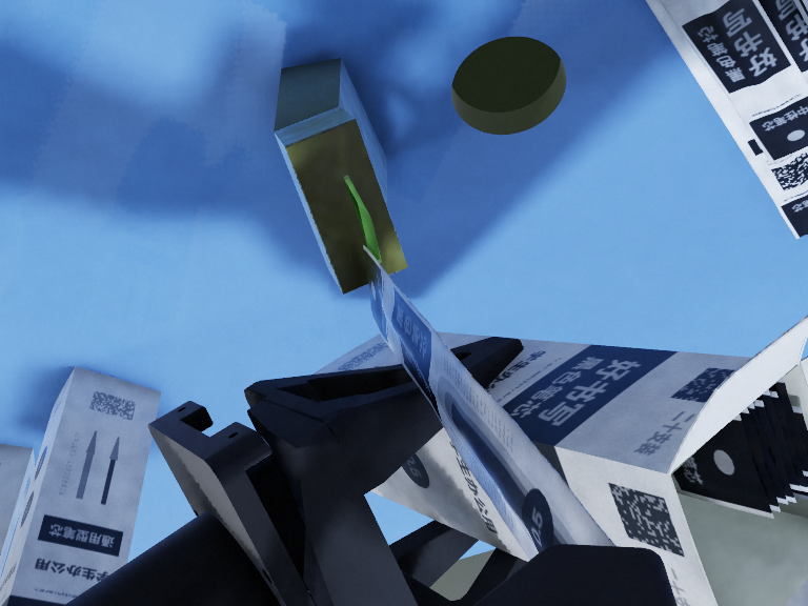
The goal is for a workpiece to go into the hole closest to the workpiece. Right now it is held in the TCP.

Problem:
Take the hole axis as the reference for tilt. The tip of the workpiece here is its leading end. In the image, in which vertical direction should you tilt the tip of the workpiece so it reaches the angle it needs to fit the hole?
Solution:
Up
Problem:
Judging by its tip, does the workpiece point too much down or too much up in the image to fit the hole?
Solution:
down
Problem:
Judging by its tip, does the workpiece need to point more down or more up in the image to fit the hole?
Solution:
up
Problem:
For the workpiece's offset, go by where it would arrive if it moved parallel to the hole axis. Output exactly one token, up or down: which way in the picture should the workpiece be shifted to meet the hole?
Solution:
up
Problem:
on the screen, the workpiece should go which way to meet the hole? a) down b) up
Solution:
b
